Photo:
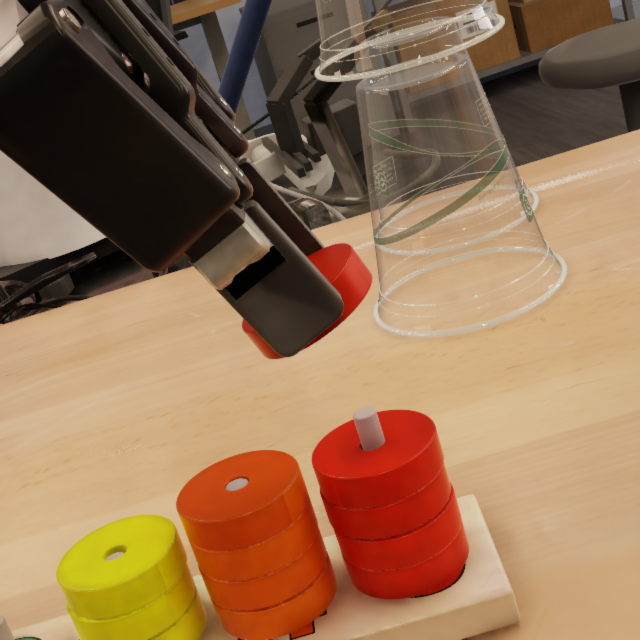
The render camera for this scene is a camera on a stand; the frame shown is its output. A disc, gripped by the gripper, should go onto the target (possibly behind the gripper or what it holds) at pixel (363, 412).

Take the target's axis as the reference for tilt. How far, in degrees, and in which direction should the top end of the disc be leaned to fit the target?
19° to the right
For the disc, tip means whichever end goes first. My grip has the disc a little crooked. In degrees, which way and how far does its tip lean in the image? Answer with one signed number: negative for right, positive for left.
-19°
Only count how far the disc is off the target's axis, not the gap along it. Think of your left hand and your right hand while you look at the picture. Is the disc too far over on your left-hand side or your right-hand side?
It's too far over on the left-hand side.
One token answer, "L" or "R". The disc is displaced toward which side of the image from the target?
L
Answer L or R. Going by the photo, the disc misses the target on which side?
L
